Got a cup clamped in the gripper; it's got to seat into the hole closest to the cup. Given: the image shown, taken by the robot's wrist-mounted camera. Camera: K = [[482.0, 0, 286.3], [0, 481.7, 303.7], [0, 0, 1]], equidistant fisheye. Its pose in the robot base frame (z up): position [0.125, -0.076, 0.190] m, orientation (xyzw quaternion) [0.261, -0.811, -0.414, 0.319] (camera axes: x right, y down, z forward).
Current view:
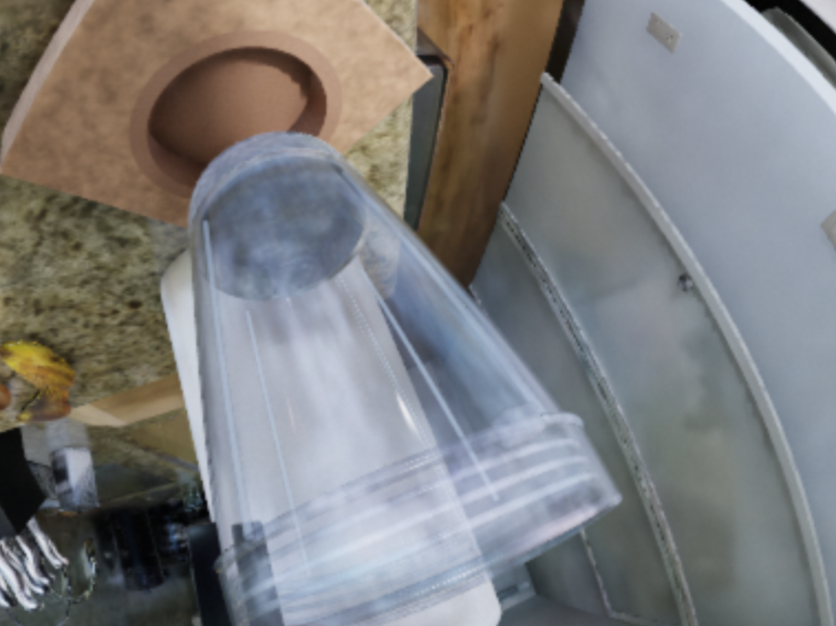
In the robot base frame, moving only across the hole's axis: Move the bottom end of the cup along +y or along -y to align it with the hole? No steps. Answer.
-y
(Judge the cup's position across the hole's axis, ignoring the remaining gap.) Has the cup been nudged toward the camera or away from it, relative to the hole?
Away from it
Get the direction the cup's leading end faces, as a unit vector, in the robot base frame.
[-0.19, 0.14, -0.97]
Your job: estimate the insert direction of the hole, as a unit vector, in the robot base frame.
[0.00, 0.00, -1.00]
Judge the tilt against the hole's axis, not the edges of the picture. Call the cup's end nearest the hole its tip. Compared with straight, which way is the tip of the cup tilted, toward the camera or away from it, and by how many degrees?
Away from the camera, 14°
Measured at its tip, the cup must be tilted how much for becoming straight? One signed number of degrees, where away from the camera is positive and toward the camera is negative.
-14°
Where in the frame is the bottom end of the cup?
(272, 203)
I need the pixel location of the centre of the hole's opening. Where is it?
(239, 126)
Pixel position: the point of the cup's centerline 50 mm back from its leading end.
(306, 283)
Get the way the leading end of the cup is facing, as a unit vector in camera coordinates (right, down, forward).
[-0.27, -0.71, 0.65]
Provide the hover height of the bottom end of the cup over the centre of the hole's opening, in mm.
30.6 mm
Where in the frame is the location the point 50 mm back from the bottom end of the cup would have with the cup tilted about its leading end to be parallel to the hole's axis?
(310, 302)
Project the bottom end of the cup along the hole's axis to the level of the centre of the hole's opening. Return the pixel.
(253, 156)
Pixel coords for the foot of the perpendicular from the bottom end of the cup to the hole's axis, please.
(258, 174)
